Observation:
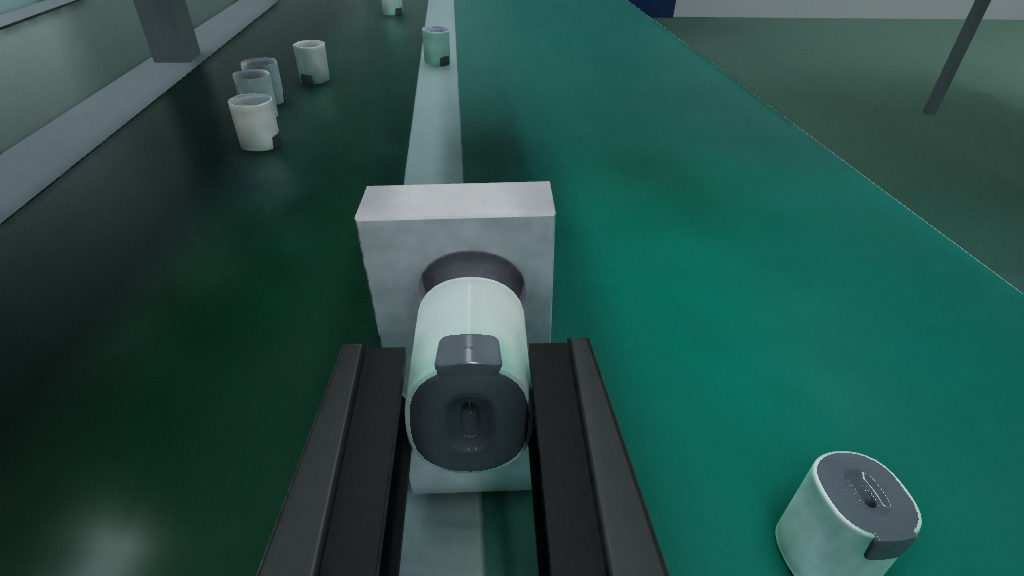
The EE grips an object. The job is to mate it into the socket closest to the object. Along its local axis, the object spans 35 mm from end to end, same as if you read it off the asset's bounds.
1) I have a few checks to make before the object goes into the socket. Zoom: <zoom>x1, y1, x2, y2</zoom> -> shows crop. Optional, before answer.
<zoom>300, 160, 590, 450</zoom>
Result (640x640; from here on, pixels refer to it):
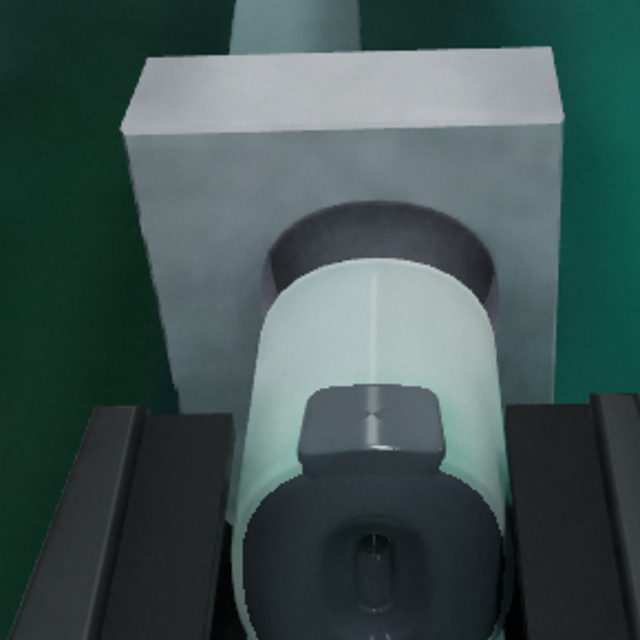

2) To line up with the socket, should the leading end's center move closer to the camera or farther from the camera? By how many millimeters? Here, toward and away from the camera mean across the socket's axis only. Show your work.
Leading end at (378, 371), socket at (380, 309)
Gap along the axis ≈ 6.7 mm
Pushed straight in, it lands at (379, 335)
Its miss has a component of 25.8 px farther from the camera
Scale that way ≈ 6.55 px/mm
Offset = 25.8 / 6.55 = 3.9 mm
Answer: closer, 3.9 mm

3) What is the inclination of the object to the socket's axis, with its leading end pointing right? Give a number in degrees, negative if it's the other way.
-1

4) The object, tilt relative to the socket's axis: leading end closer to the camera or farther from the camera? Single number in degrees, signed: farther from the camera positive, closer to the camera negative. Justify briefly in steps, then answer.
If it were straight, the object would be seen about 41° from end-on
It's seen about 33° from end-on
Its tail end leans 41 - 33 = 8° closer to the camera, so its leading end points farther from the camera
Answer: 8
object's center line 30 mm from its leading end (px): (375, 544)
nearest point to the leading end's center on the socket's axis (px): (378, 345)
